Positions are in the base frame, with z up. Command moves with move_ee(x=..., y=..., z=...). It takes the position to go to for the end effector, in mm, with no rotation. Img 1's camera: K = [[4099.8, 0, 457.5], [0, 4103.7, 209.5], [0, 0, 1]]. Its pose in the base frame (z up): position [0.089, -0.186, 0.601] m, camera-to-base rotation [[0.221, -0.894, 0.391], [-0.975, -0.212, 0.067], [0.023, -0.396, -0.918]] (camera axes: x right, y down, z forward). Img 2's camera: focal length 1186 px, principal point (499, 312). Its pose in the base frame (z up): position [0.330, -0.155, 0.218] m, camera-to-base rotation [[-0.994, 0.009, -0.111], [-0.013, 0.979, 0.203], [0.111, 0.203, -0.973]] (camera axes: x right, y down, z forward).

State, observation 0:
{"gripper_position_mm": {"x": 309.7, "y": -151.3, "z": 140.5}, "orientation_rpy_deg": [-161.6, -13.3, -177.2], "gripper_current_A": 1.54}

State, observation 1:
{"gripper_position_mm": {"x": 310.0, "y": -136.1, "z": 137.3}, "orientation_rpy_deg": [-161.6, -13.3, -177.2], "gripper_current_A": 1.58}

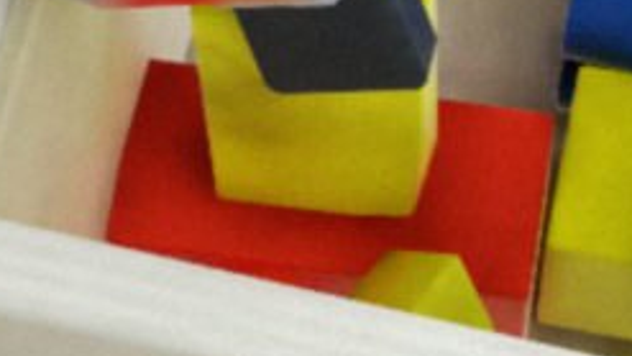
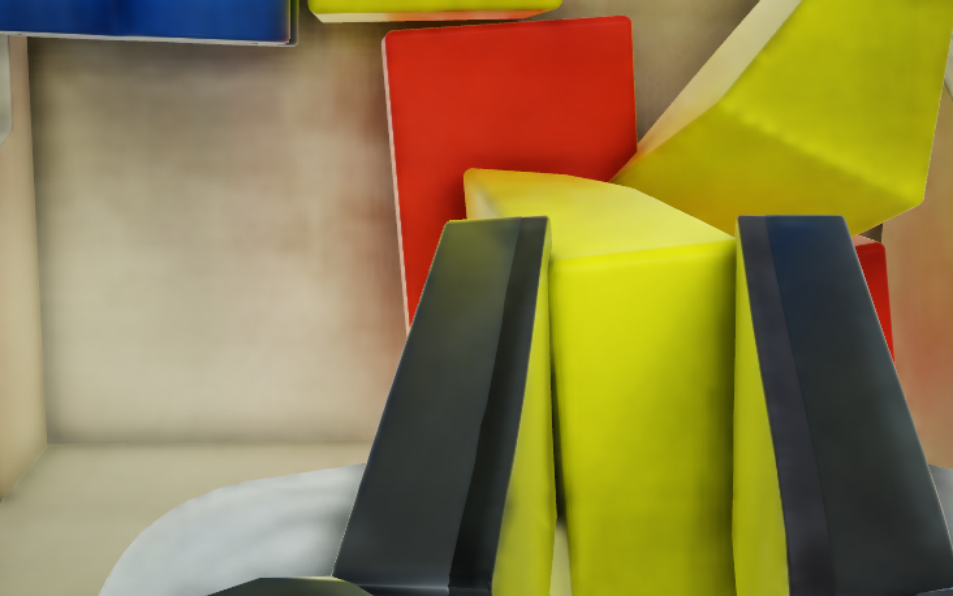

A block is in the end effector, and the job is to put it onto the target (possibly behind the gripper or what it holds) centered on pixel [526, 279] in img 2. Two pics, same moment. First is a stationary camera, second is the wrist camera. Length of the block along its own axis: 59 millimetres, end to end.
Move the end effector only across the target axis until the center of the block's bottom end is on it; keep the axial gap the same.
move_ee(x=310.2, y=-136.7, z=137.3)

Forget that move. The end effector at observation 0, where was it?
{"x": 309.7, "y": -151.3, "z": 140.5}

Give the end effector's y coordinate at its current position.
-136.1 mm
